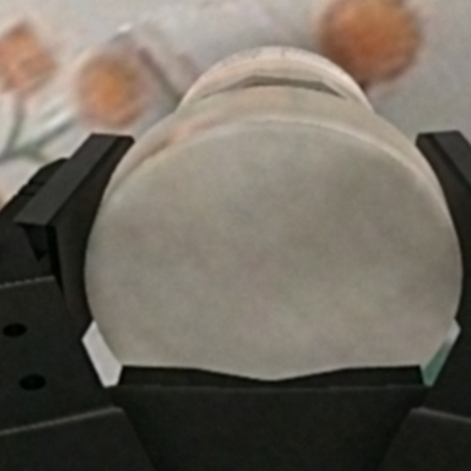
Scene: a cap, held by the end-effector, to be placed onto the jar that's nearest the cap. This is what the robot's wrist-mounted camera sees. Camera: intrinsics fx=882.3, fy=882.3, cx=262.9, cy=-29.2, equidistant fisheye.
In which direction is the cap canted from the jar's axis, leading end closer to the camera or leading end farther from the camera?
closer
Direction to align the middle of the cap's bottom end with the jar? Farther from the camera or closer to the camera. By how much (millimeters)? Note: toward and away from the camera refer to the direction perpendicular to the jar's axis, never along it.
0 mm
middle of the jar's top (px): (274, 203)
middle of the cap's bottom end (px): (273, 251)
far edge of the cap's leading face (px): (271, 387)
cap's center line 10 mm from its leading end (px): (273, 285)
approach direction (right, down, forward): [0.02, -0.02, 1.00]
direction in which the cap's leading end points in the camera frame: [0.02, -0.21, 0.98]
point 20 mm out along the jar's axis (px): (273, 237)
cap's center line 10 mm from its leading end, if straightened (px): (273, 273)
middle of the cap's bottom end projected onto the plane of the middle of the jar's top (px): (274, 202)
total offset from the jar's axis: 0 mm
